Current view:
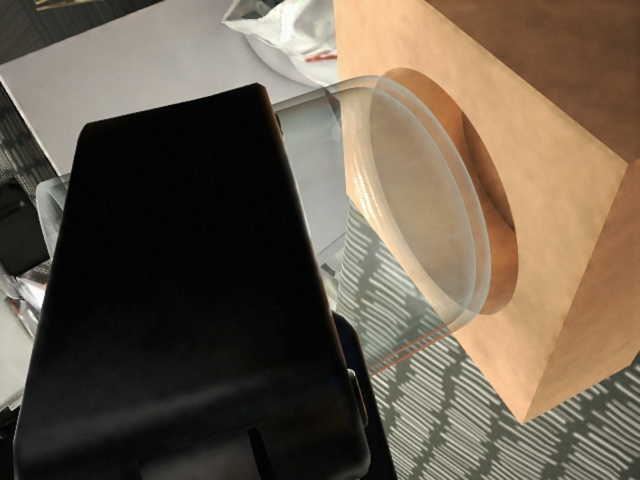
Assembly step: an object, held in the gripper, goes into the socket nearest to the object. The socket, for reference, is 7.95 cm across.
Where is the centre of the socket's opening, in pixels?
x=433, y=195
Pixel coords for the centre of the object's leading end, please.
x=419, y=197
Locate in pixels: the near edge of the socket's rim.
x=496, y=168
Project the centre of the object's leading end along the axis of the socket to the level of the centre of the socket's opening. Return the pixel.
x=446, y=186
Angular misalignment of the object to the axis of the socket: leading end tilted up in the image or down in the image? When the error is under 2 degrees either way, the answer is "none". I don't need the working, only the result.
none
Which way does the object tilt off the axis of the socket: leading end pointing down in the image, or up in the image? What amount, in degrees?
0 degrees
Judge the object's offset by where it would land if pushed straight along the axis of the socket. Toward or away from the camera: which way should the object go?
Away from the camera
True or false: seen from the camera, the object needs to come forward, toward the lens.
False
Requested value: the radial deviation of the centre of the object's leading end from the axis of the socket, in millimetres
10.7 mm
